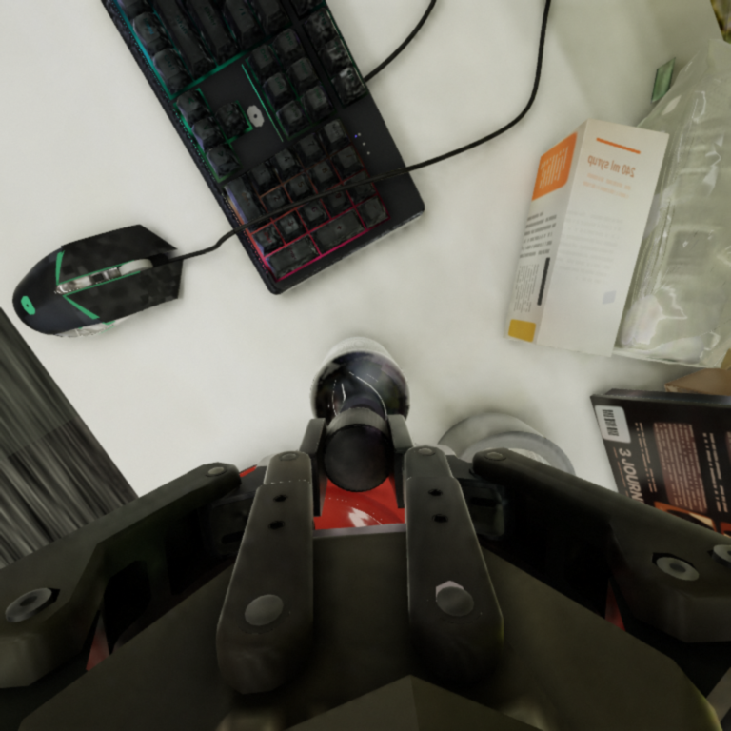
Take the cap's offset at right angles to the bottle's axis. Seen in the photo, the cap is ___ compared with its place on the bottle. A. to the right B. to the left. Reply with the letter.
B
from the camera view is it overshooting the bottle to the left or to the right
to the left
